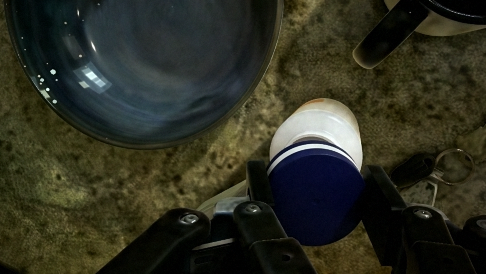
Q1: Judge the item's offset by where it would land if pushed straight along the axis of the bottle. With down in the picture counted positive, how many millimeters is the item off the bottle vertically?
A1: -1.0 mm
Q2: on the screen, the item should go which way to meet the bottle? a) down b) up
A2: a
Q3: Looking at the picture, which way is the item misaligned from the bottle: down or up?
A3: Up
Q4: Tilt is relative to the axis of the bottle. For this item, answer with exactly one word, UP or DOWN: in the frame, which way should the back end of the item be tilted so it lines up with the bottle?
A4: UP
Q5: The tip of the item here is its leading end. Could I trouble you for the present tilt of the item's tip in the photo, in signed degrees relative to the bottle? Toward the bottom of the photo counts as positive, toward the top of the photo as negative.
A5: -8.5°
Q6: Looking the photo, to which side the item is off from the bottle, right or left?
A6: Right
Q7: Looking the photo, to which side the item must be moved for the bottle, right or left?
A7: Left
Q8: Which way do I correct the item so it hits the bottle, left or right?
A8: left
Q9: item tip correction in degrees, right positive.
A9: 13.5
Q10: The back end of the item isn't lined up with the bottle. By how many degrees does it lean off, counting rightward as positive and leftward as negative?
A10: +13.5°
